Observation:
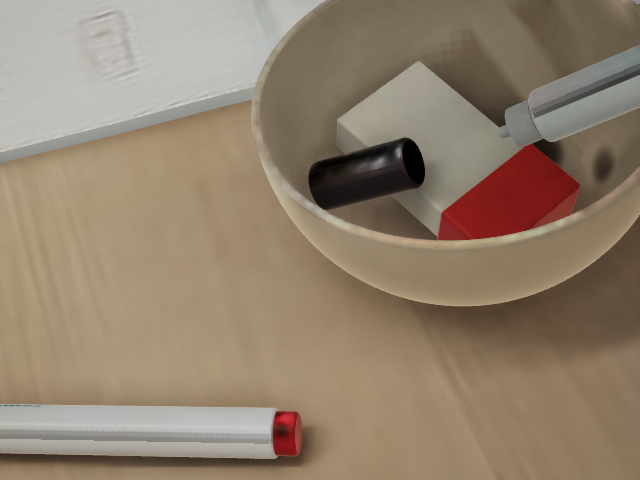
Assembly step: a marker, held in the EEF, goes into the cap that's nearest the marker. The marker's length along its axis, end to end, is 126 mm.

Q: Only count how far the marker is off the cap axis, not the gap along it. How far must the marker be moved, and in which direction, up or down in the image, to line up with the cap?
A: 1.4 mm down

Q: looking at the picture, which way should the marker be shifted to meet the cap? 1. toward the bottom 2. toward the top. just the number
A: 1

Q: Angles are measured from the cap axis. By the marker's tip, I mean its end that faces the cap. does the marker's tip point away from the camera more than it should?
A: yes

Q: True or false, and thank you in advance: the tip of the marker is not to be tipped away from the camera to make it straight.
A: True

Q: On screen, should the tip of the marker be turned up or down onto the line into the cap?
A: up

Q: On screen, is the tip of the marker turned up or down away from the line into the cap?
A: down

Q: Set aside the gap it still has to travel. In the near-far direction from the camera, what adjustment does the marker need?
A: Move it nearer the camera.

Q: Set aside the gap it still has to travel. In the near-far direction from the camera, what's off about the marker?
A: It's too far from the camera.
